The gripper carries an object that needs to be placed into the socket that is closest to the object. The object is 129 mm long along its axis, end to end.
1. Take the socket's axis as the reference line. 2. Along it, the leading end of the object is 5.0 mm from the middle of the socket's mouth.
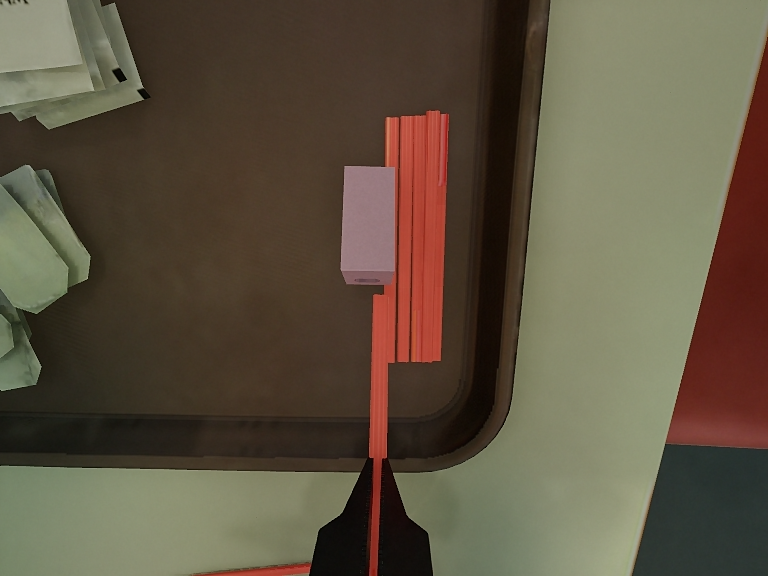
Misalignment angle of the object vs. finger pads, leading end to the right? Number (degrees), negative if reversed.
0
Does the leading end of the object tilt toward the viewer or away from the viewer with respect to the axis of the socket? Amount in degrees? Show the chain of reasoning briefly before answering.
If it were straight, the object would be seen about 79° from end-on
It's seen about 72° from end-on
Its rear end leans 79 - 72 = 7° toward the viewer, so its leading end points away from the viewer
Final answer: Away, 7°
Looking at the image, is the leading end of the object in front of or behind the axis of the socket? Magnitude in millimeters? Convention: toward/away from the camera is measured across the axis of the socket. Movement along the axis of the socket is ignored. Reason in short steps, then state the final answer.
Leading end at (380, 295), socket at (367, 280)
Gap along the axis ≈ 5.0 mm
Pushed straight in, it lands at (381, 284)
Its miss has a component of 3.5 px away from the viewer
Scale that way ≈ 0.52 px/mm
Offset = 3.5 / 0.52 = 6.7 mm
Final answer: Behind, 6.7 mm
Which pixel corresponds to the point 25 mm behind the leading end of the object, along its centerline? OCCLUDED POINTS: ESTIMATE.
(379, 353)
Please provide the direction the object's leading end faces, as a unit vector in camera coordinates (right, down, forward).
[0.01, -0.95, 0.33]
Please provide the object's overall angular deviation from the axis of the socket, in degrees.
7°
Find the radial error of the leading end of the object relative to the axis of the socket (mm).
9.0 mm
